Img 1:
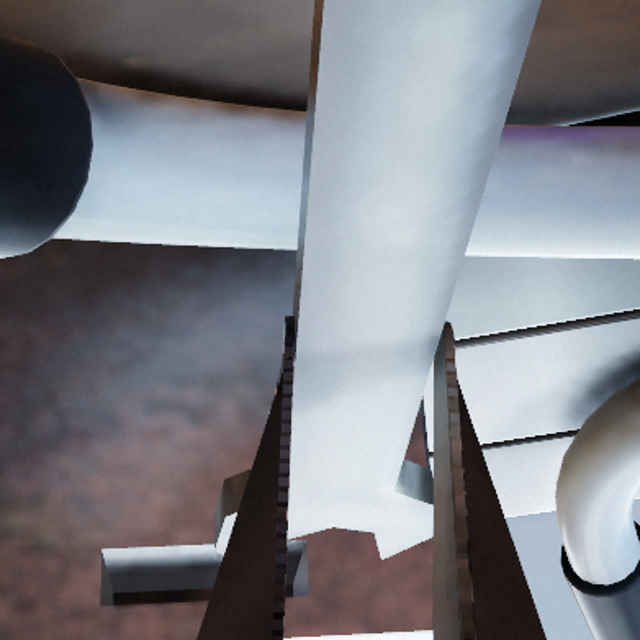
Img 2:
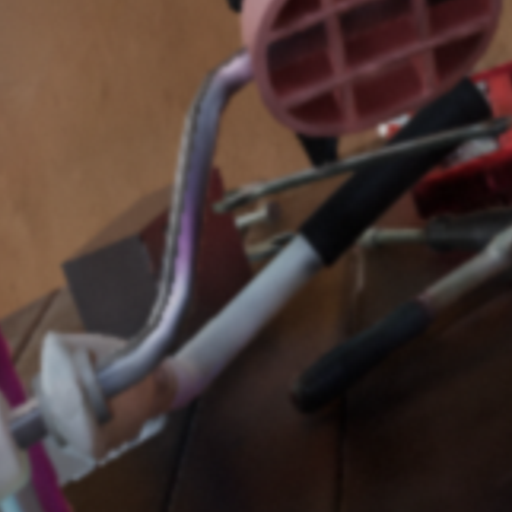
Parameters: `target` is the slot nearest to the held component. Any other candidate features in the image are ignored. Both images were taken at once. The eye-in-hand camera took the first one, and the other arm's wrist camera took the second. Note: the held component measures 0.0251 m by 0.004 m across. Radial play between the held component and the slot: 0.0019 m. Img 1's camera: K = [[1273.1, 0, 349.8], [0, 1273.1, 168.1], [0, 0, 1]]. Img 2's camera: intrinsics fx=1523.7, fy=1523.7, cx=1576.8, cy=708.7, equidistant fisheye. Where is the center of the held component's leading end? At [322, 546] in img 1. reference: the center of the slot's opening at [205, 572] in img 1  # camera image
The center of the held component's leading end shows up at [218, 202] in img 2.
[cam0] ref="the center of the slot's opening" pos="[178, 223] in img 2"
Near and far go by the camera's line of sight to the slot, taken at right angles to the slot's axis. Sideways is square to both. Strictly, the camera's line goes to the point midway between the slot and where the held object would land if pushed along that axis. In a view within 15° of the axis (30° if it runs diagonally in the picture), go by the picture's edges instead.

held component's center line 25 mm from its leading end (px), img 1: [338, 473]
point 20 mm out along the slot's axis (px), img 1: [206, 537]
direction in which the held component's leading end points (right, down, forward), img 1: [-0.08, 0.54, 0.83]
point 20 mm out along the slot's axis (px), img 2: [212, 210]
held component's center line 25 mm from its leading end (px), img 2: [264, 188]
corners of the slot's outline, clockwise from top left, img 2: [162, 227], [189, 203], [194, 219], [167, 243]
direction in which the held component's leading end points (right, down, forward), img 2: [-0.94, 0.16, -0.30]
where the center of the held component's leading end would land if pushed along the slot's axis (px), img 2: [162, 224]
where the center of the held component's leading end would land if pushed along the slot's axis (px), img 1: [302, 603]
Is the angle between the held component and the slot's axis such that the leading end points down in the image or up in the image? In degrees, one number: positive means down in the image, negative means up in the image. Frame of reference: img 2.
-3
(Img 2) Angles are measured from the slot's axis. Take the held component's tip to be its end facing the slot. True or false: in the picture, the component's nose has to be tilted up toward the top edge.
False
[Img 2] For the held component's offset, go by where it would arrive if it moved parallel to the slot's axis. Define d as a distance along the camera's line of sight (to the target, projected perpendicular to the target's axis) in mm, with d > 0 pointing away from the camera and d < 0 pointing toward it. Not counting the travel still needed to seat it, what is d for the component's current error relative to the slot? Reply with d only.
-14
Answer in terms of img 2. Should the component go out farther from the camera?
Yes
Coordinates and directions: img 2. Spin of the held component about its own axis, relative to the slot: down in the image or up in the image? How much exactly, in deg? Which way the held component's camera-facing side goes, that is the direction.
0 degrees
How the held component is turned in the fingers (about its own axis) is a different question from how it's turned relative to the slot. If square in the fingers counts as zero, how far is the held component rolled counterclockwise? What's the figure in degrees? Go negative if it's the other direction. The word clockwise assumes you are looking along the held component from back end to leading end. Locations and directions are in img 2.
5
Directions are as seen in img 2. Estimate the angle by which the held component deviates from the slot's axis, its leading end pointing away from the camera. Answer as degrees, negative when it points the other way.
-2
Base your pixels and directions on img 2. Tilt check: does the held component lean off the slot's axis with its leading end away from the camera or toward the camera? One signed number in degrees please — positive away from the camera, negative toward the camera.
-2
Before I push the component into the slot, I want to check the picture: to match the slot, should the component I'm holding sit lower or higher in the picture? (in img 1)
higher
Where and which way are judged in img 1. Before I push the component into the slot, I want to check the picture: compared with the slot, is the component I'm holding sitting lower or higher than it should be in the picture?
lower
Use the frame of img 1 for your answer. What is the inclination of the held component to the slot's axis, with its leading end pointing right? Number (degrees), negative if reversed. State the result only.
1
